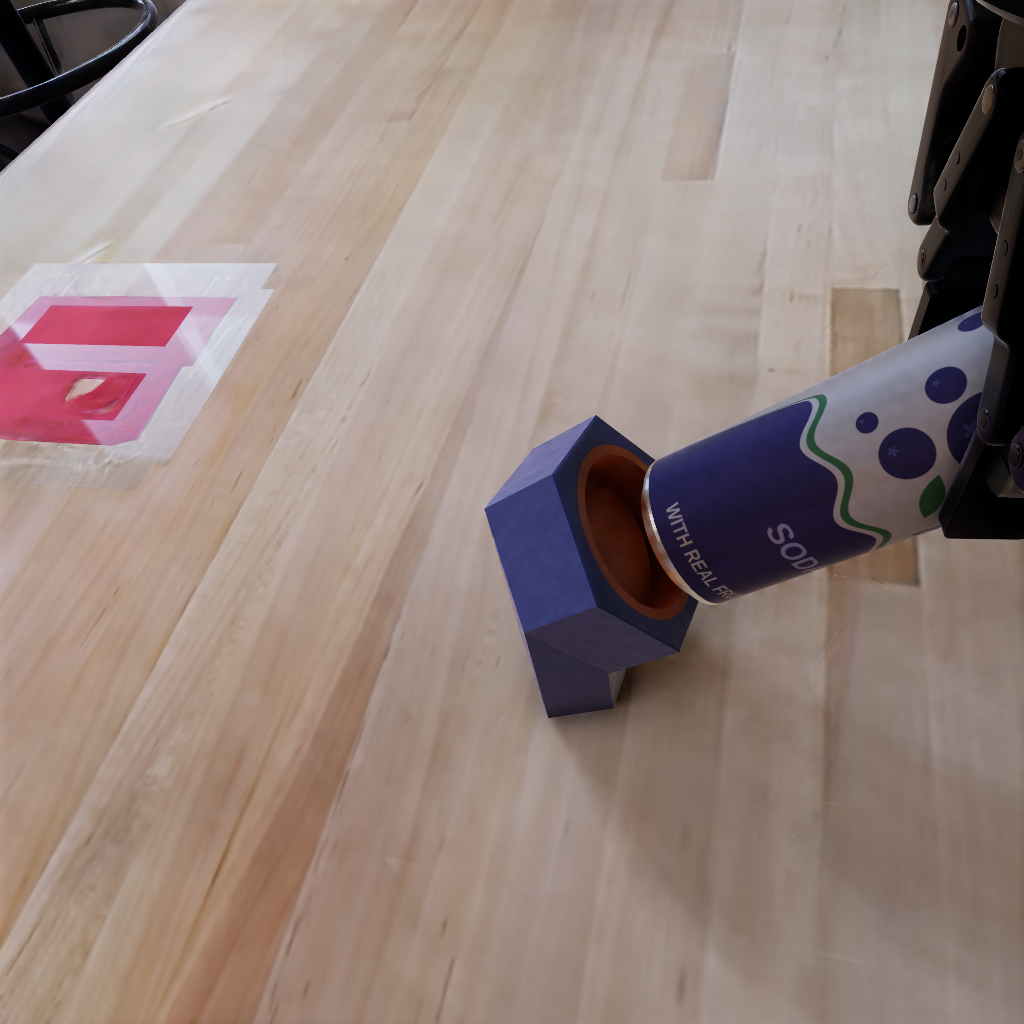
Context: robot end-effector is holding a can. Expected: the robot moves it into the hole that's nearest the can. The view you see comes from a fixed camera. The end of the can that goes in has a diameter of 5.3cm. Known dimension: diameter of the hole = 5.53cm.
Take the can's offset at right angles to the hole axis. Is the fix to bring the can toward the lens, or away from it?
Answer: Toward the lens, 12.3 mm.
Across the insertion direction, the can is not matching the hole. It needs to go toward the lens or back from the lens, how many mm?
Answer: Toward the lens, 12.3 mm.
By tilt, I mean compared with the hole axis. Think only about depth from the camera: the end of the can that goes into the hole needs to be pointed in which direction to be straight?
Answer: Away from the camera
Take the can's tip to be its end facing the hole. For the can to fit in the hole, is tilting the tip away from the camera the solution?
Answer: Yes
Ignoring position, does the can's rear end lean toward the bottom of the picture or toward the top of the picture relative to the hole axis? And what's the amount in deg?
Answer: 0 degrees
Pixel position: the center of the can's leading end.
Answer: [677, 535]
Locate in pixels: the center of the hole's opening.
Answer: [637, 529]
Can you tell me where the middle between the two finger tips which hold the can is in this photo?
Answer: [952, 462]
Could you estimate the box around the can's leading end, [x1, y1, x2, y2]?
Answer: [639, 474, 713, 598]
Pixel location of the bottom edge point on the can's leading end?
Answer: [704, 596]
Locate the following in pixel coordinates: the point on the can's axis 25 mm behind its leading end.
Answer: [742, 508]
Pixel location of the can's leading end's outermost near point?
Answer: [649, 547]
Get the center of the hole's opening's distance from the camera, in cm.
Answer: 29.0 cm
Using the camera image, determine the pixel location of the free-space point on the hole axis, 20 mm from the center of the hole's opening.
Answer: [687, 509]
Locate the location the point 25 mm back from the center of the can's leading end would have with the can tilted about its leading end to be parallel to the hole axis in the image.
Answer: [741, 509]
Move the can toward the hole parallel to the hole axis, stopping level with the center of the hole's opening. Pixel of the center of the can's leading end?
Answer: [662, 541]
